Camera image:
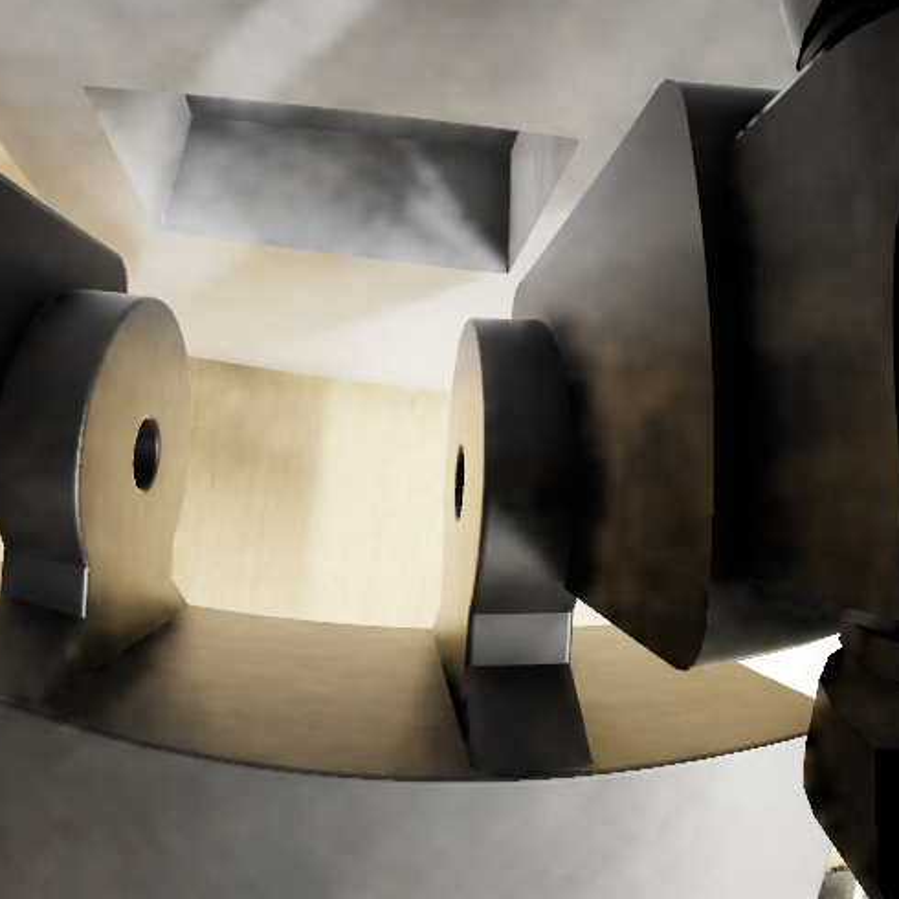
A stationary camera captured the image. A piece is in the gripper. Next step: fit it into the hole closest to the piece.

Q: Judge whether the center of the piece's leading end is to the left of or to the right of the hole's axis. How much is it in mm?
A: 0.4 mm right
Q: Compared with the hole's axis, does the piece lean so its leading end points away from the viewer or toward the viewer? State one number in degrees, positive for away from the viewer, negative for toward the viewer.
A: -6
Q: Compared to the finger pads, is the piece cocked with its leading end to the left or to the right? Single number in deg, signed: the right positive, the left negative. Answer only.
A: 0
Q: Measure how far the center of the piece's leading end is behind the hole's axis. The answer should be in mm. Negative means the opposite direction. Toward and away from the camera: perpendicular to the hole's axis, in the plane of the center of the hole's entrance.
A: -2.3
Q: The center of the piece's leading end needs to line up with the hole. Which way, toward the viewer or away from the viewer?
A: away
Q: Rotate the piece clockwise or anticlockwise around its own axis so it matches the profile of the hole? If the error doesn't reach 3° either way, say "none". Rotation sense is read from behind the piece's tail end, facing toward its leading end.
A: none
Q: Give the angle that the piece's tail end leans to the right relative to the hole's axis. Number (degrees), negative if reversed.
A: 4
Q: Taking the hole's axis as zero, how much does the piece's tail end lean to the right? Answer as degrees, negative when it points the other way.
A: 4
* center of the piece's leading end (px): (311, 312)
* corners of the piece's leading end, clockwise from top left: (61, 273), (567, 305), (532, 337), (118, 310)
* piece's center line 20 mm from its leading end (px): (289, 577)
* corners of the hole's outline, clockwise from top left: (80, 85), (581, 139), (508, 274), (157, 230)
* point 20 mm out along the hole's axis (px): (286, 426)
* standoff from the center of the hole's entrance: 11.4 mm
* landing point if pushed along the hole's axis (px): (333, 182)
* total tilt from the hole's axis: 7°
